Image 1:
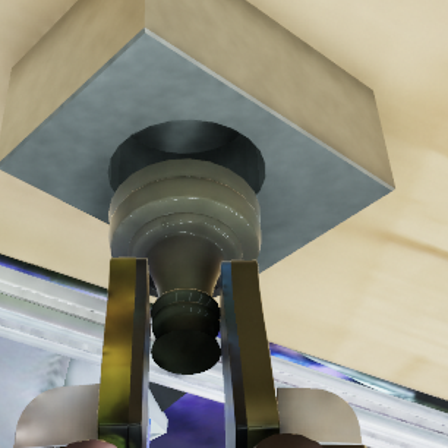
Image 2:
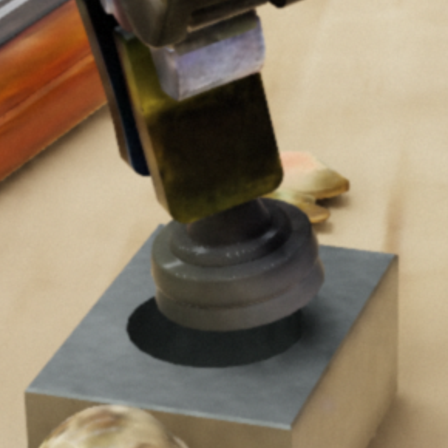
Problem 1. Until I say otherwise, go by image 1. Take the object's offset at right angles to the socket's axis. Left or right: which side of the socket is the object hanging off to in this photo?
left
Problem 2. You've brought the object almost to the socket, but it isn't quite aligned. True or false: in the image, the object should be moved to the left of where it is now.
False
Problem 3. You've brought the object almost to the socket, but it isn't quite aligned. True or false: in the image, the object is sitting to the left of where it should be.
True
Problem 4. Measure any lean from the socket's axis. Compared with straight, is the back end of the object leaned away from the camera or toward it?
Toward the camera
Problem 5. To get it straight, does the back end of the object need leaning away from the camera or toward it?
Away from the camera
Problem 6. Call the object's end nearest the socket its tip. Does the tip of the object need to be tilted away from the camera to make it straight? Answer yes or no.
no
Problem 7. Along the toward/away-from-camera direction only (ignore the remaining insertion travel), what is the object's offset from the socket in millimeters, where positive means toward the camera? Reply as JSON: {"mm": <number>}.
{"mm": -4.6}
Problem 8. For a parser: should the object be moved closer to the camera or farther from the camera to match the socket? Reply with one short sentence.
It should be moved closer to the camera.
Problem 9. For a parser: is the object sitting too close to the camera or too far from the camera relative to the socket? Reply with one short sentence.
It is too far from the camera.
